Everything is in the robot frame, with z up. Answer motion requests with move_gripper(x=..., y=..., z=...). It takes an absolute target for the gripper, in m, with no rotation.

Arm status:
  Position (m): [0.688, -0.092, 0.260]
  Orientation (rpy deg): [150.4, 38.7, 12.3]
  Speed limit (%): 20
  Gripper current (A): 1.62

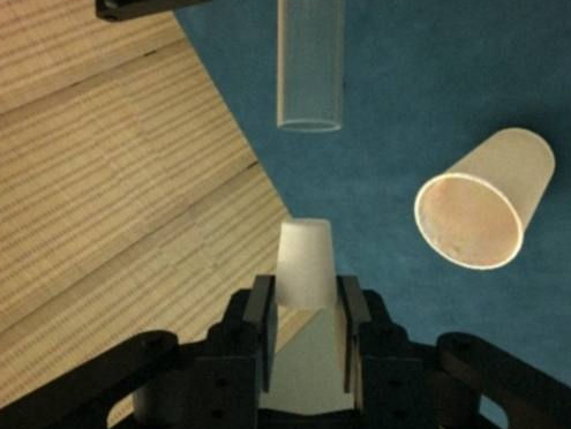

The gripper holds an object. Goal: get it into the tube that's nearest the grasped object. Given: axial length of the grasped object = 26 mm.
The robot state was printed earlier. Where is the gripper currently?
[0.688, -0.092, 0.260]
